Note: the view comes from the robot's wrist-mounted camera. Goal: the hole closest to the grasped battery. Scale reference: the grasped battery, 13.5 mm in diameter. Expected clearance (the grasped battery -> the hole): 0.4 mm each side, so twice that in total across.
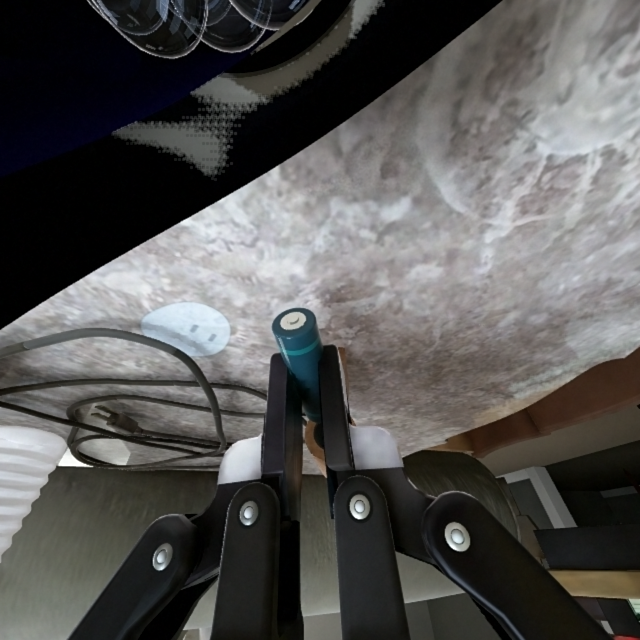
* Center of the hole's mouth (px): (330, 432)
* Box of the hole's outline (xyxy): [315, 416, 345, 448]
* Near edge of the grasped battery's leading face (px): (325, 423)
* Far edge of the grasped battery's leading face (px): (316, 395)
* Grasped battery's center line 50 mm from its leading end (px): (292, 319)
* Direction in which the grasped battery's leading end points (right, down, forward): [0.17, 0.74, 0.65]
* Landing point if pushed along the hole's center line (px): (326, 426)
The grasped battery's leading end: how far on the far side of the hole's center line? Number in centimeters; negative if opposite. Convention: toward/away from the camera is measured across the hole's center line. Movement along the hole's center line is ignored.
0.33
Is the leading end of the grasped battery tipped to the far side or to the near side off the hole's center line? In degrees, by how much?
Near side, 7°
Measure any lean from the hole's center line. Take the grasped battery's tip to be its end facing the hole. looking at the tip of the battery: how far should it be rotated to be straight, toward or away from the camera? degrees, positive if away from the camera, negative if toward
+7°
